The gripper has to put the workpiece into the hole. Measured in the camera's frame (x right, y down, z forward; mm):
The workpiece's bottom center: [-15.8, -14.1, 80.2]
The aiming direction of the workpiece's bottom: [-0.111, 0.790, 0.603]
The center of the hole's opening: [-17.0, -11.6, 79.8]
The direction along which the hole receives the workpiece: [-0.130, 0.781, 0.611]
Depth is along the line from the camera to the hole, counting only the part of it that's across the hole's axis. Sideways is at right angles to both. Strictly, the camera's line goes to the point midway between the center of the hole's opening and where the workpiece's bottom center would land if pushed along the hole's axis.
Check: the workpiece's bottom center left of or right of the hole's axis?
right

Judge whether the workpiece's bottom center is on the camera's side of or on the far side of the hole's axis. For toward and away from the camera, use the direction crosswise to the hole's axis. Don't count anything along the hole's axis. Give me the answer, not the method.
far side

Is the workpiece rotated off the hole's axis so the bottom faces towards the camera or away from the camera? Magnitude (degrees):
1° towards

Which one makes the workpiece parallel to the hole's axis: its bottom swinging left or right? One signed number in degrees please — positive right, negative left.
-1
